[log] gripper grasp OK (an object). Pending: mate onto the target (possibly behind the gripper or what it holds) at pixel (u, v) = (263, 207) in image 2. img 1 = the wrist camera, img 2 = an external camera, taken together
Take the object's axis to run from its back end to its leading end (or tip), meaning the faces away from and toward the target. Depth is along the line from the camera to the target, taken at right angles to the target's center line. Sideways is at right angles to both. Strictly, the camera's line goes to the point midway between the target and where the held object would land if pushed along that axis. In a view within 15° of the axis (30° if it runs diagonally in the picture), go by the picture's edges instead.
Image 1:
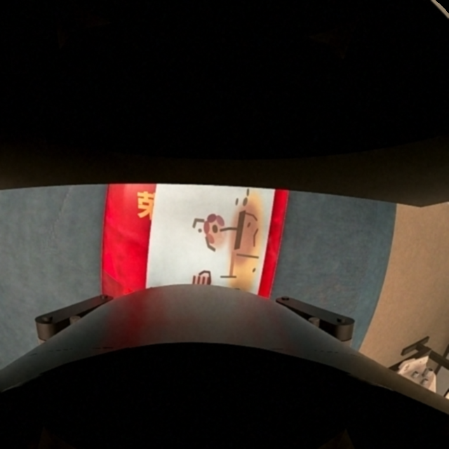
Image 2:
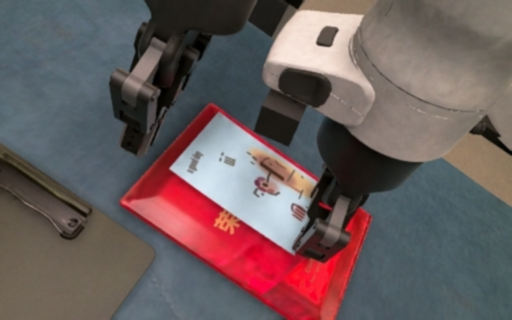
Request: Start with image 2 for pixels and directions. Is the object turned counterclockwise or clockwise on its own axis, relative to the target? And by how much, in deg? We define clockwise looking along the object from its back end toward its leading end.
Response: 0°
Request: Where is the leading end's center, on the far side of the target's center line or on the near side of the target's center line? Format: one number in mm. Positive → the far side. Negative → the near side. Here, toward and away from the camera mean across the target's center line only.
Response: 12.9
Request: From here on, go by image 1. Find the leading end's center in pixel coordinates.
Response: [210, 234]
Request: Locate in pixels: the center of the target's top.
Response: [191, 238]
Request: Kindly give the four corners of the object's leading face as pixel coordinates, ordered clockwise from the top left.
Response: [161, 158], [275, 176], [256, 302], [146, 291]
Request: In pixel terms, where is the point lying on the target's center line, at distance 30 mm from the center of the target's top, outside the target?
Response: [190, 245]
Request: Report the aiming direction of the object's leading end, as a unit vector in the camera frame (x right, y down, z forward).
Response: [-0.14, -0.07, 0.99]
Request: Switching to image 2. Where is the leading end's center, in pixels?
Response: [267, 189]
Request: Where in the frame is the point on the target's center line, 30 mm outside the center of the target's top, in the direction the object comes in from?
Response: [275, 194]
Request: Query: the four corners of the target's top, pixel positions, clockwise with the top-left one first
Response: [216, 116], [358, 216], [320, 317], [147, 196]
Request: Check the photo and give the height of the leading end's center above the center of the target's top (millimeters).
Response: 8.7 mm
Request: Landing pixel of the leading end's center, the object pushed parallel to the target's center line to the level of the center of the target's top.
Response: [264, 193]
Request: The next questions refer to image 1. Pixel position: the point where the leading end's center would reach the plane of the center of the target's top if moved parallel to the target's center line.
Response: [209, 232]
